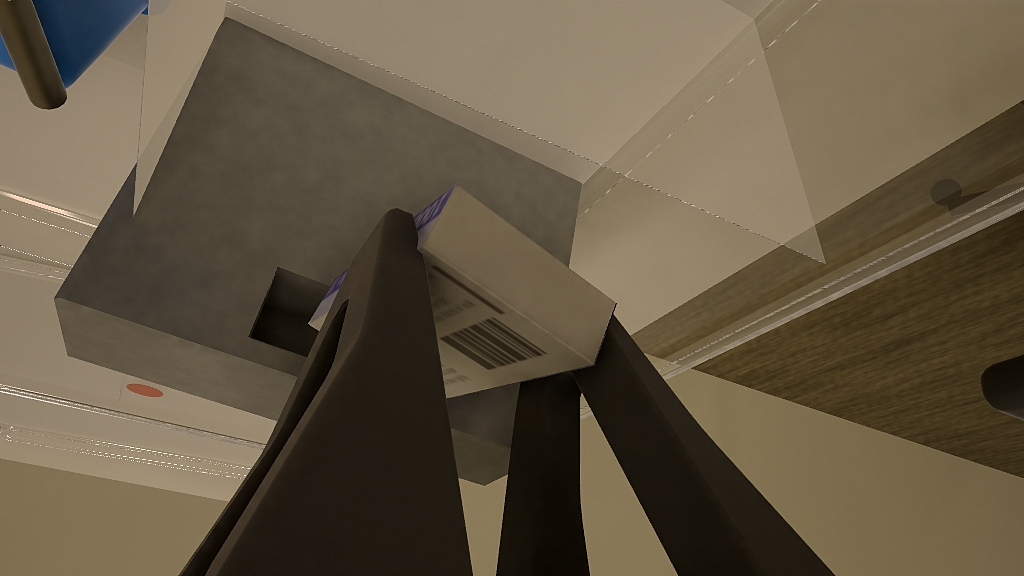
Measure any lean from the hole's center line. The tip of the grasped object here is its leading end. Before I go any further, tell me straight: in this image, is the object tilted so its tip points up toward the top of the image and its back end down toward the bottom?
Yes
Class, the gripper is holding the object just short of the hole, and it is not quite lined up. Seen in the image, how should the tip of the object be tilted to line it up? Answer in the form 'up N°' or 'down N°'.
down 10.1°
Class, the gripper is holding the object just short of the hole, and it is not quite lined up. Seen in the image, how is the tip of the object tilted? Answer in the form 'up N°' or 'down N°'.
up 10.1°
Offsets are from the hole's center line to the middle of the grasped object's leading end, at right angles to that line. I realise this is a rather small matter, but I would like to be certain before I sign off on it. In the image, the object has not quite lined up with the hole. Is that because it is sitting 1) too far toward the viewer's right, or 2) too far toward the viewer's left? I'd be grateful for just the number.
1
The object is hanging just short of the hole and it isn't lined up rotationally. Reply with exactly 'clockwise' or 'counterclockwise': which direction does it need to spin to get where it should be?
counterclockwise
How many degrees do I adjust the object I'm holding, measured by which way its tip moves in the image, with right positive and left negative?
6.3°
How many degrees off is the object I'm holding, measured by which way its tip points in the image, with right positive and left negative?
-6.3°
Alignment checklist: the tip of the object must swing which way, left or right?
right
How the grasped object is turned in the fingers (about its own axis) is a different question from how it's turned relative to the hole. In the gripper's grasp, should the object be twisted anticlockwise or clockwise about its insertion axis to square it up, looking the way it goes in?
Anticlockwise
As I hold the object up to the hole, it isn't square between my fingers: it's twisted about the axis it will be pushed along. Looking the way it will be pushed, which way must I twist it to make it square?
Counterclockwise
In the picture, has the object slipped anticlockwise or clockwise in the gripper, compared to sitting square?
clockwise
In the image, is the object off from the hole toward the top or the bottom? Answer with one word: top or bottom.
bottom
